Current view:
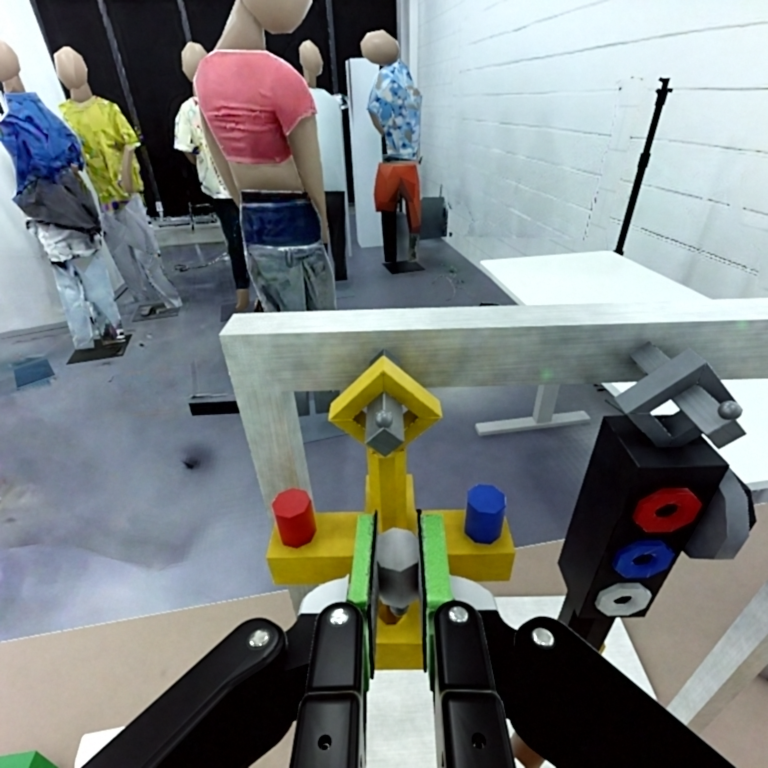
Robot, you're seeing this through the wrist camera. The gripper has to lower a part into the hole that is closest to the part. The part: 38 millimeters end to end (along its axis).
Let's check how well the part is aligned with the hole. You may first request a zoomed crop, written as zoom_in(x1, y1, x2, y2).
zoom_in(350, 560, 460, 670)
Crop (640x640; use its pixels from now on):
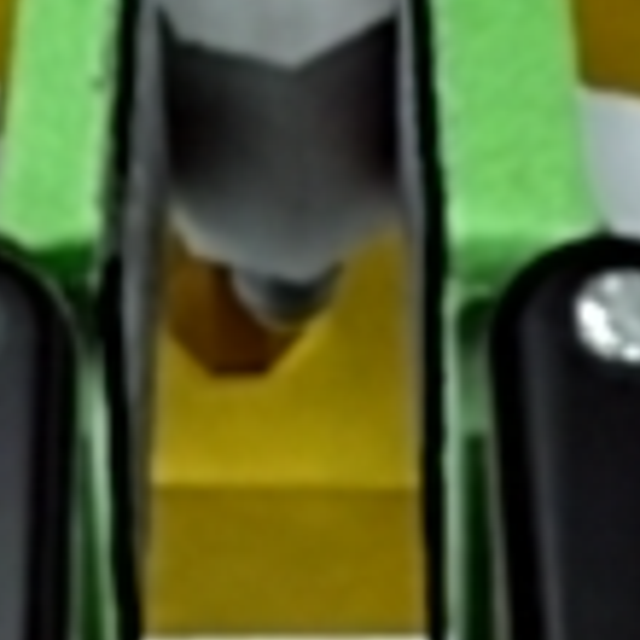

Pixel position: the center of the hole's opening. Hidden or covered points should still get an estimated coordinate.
x=237, y=294

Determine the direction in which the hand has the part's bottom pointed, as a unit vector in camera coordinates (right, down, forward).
[0.04, 0.84, 0.53]

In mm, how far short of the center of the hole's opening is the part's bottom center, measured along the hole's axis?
3 mm

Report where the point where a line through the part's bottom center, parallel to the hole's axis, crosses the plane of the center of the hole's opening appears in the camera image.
x=289, y=334

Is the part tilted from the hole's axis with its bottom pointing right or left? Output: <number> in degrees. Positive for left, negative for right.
-1

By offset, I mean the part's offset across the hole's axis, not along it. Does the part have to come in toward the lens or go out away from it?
out

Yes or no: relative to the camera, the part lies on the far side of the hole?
No

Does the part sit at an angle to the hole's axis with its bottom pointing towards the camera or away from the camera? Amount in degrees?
1° towards
